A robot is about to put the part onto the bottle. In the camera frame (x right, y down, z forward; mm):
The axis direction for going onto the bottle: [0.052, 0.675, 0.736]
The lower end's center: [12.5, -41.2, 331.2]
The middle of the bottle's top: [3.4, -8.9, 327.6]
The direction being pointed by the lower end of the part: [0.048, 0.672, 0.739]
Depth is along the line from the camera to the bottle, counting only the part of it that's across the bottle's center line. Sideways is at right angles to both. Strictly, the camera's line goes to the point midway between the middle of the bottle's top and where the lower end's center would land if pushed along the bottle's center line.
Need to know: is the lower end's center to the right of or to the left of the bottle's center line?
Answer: right
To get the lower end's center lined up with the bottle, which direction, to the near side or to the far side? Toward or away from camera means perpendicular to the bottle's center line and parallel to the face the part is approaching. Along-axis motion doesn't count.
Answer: near side
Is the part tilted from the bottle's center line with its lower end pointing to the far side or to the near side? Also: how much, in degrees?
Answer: far side, 0.2°
